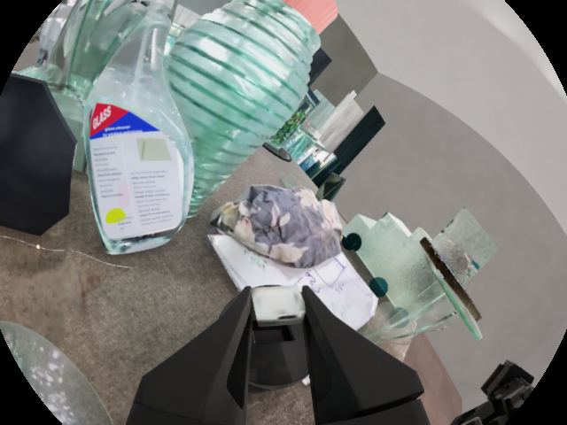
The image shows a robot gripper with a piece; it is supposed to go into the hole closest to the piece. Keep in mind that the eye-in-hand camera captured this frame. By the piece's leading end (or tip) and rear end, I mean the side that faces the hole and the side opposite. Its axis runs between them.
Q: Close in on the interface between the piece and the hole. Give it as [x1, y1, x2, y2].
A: [220, 280, 320, 380]
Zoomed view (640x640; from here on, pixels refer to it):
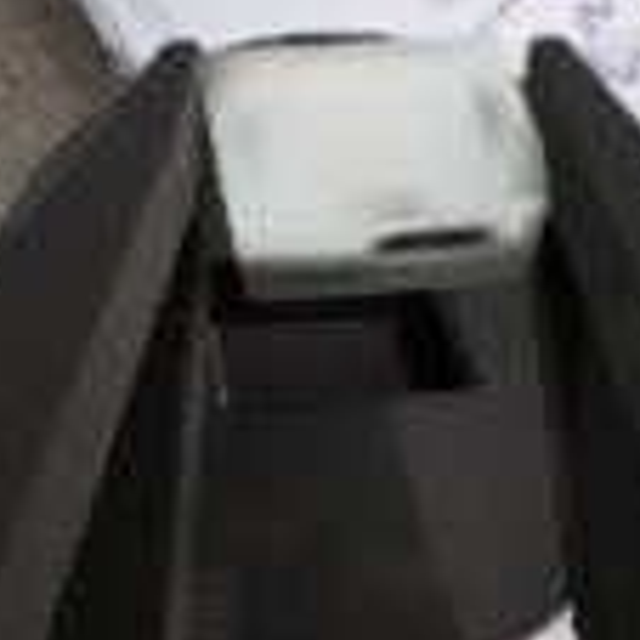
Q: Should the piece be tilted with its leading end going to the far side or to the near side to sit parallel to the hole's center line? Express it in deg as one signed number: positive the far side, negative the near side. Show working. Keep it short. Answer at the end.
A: If it were straight, the piece would be seen about 25° from end-on
It's seen about 24° from end-on
Its rear end leans 25 - 24 = 1° to the near side, so its leading end points to the far side
Answer: -1
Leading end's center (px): [372, 213]
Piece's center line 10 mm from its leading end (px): [372, 165]
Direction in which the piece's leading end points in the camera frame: [-0.03, 0.78, 0.63]
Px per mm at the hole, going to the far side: 8.5
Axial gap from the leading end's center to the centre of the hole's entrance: 28.8 mm
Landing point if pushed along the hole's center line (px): [372, 324]
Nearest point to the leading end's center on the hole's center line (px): [326, 214]
